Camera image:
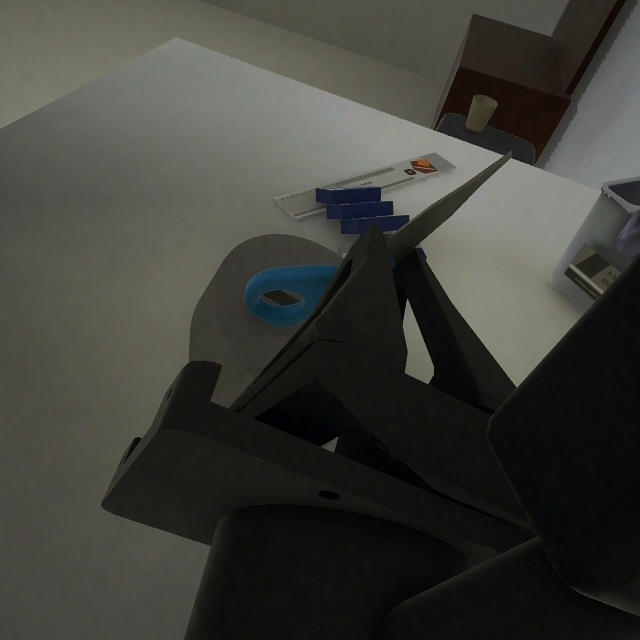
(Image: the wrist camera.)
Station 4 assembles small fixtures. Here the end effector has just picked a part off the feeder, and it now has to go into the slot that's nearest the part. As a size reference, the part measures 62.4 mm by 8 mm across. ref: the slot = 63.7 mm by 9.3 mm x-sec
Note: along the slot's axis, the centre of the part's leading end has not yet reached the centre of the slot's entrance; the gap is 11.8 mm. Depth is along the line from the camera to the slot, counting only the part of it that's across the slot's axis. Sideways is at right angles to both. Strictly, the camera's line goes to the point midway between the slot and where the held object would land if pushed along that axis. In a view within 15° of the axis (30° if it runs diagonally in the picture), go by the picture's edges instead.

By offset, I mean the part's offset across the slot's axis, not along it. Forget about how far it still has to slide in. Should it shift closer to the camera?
No
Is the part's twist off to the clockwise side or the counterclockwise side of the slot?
counterclockwise
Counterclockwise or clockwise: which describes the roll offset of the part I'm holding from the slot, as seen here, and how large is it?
Counterclockwise, 6°.
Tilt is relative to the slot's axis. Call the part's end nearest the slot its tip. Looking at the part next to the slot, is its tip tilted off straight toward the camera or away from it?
Its tip is tilted off away from the camera.
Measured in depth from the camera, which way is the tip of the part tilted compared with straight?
Away from the camera
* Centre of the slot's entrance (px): x=314, y=316
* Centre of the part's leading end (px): x=295, y=328
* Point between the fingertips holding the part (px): x=385, y=247
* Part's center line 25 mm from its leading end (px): x=319, y=308
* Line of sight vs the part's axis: 32°
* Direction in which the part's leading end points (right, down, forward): [-0.45, 0.35, 0.82]
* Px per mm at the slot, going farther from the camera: 1.3
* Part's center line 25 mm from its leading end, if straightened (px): x=322, y=299
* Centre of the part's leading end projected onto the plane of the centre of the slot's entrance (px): x=284, y=340
